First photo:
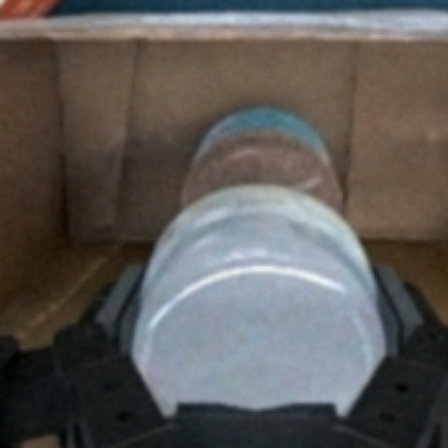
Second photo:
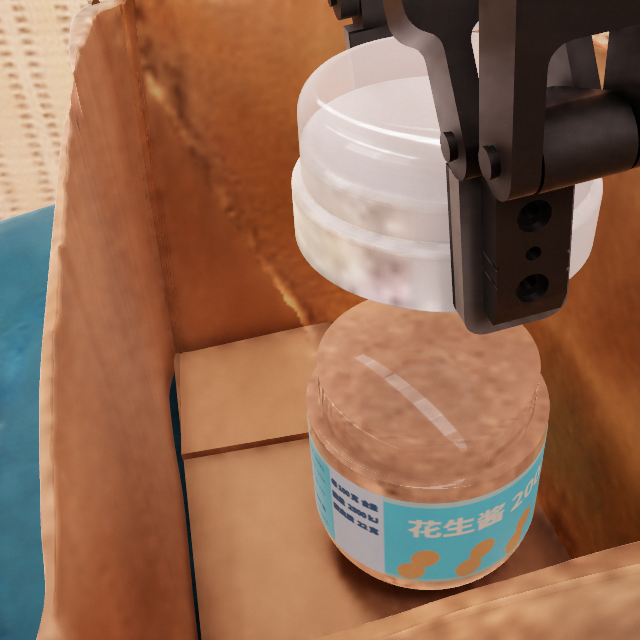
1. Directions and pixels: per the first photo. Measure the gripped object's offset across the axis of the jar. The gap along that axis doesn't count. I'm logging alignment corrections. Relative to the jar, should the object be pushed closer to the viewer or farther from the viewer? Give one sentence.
It should be pushed closer to the viewer.
